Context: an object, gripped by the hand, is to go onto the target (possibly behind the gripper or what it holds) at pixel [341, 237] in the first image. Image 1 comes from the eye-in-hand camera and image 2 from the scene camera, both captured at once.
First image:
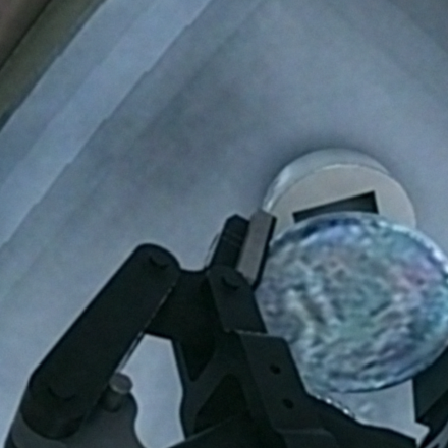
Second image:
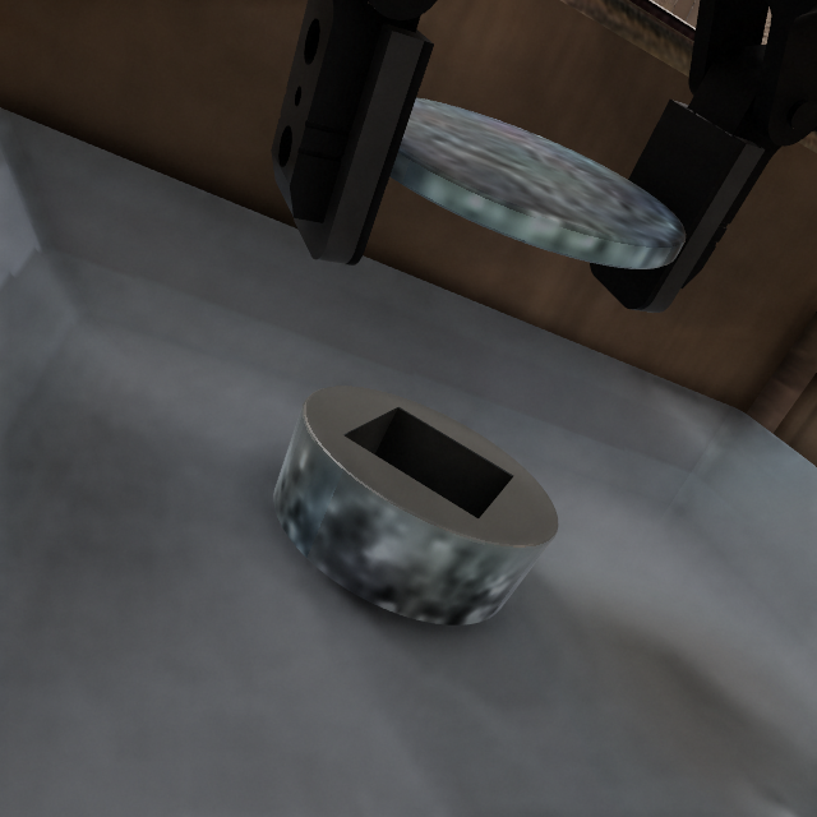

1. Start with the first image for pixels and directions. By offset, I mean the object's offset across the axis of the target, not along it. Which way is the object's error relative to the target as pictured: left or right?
Left
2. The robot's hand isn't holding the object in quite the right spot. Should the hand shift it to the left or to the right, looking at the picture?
It should shift it to the right.
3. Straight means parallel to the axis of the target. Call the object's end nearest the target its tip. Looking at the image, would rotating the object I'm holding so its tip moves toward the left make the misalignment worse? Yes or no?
No
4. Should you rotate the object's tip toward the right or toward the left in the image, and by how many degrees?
Toward the left, 12.2°
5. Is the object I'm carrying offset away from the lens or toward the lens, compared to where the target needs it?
It's offset toward the lens.
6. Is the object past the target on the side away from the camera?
No
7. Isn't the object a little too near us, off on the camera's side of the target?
Yes
